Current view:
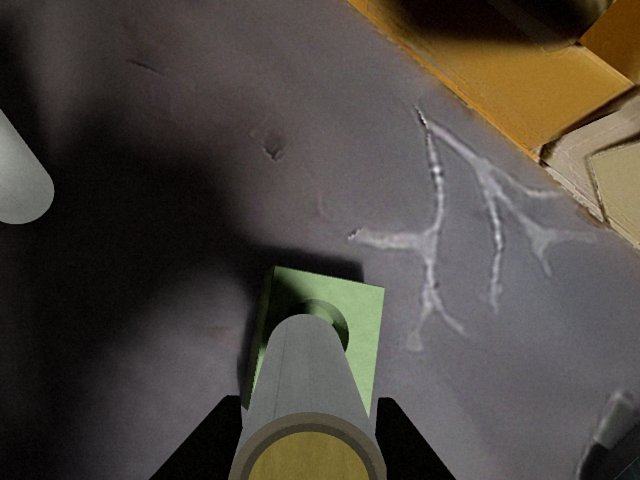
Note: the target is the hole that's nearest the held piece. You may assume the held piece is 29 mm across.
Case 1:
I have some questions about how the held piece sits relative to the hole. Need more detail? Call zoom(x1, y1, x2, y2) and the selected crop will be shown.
zoom(210, 200, 490, 480)
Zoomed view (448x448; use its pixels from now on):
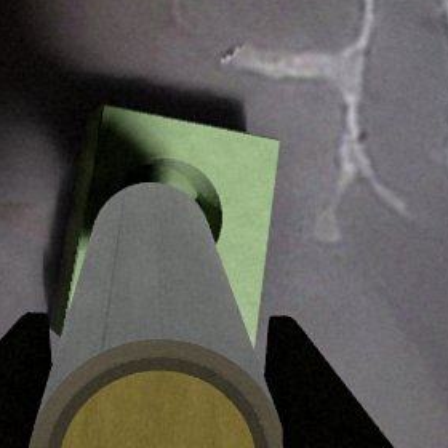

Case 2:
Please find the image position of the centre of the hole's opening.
[167, 216]

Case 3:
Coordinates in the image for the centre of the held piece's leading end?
[151, 241]

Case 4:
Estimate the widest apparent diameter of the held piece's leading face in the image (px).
120 px

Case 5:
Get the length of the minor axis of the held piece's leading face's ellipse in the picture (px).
118 px

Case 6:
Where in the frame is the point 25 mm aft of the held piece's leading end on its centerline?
[151, 268]

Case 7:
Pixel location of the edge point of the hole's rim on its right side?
[222, 216]

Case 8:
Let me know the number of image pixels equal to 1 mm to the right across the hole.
3.7

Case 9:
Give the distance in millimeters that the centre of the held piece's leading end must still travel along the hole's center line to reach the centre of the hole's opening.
Unclear from nearly end-on: roughly 0 to 20 mm. A side view would settle it.

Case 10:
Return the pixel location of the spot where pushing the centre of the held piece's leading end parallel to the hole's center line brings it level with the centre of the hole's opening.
[141, 241]

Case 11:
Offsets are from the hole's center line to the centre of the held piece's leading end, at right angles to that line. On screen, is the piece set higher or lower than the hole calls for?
lower

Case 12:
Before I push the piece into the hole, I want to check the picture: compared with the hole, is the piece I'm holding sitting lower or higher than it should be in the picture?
lower

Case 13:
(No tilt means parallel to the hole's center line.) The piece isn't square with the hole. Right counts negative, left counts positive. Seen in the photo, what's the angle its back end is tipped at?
12.8°

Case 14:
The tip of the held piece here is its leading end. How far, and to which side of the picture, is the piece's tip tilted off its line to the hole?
12.8° to the right

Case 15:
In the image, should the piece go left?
No

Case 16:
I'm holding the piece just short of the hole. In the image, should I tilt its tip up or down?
Down

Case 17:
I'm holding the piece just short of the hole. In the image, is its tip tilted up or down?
Up
